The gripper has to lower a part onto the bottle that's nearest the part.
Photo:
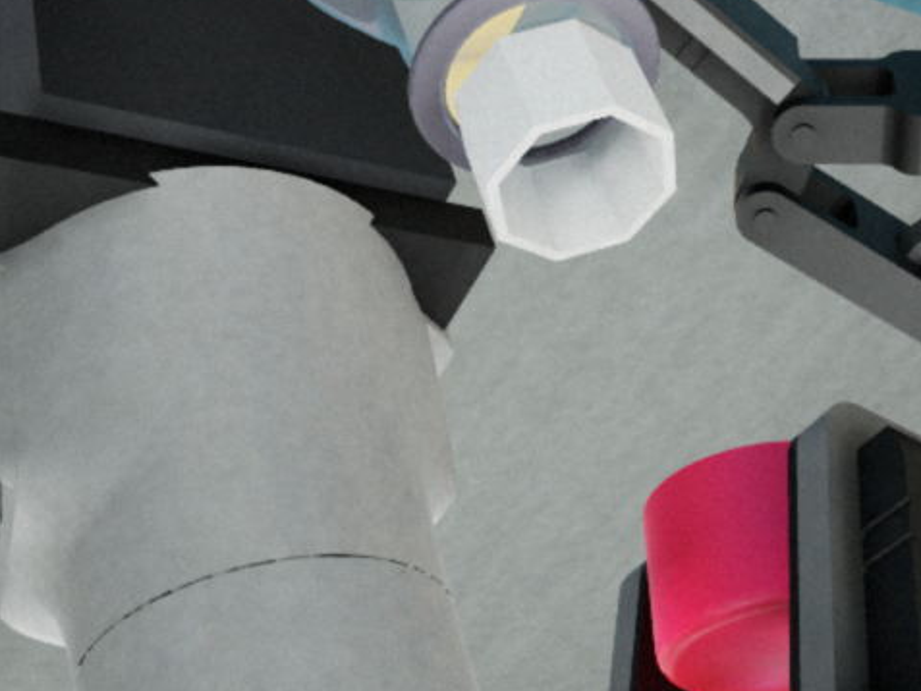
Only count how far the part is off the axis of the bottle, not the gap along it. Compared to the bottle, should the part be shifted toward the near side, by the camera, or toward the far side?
Toward the near side, 24 mm.
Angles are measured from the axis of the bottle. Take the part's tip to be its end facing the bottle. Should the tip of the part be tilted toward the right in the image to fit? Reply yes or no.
no
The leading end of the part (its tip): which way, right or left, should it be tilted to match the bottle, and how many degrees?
Left, 14°
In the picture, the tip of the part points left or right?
right
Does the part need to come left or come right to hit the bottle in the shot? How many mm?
Left, 4 mm
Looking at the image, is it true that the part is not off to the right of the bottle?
No
